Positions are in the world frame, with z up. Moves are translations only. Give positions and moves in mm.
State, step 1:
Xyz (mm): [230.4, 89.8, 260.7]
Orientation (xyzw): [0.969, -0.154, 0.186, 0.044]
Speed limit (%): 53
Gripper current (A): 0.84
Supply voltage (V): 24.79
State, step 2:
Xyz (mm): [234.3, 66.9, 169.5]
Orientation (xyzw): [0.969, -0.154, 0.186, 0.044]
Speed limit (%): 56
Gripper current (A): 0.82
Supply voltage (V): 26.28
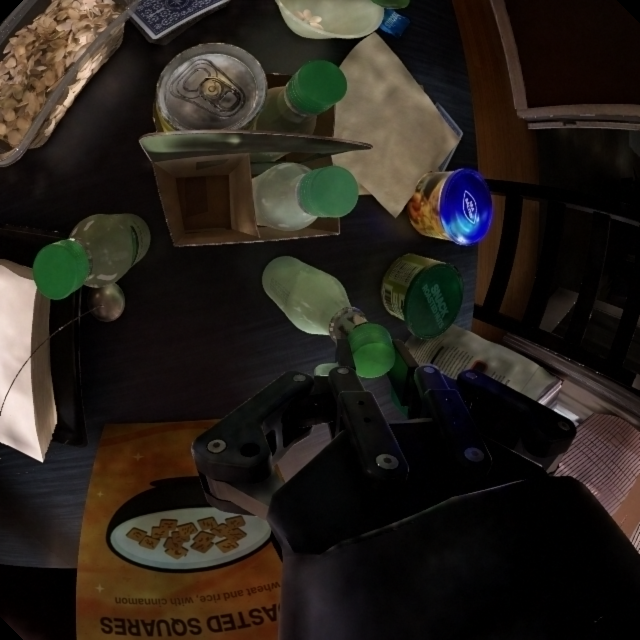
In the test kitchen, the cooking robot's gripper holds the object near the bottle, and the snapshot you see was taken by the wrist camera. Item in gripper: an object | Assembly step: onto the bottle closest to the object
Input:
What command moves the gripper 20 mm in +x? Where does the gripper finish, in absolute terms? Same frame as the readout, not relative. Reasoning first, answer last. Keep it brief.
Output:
Now at [234.3, 66.9, 169.5]
Move by [20.0, 0.0, 0.0]
x: 234.3 + 20.0 = 254.3
y: 66.9 + 0.0 = 66.9
z: 169.5 + 0.0 = 169.5
So: [254.3, 66.9, 169.5]
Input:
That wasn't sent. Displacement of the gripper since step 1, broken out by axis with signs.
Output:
[3.9, -22.9, -91.2]
